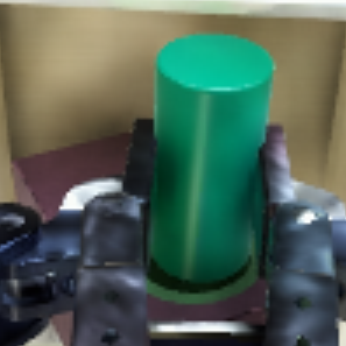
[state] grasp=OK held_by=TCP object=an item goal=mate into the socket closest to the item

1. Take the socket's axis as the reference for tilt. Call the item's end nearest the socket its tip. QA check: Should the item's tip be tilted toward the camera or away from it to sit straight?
The tip should be tilted 4° toward the camera.
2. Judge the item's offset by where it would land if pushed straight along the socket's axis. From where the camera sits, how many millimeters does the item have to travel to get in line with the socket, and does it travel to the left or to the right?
1.9 mm, to the left
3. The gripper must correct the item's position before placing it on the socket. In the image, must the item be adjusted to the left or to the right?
To the left
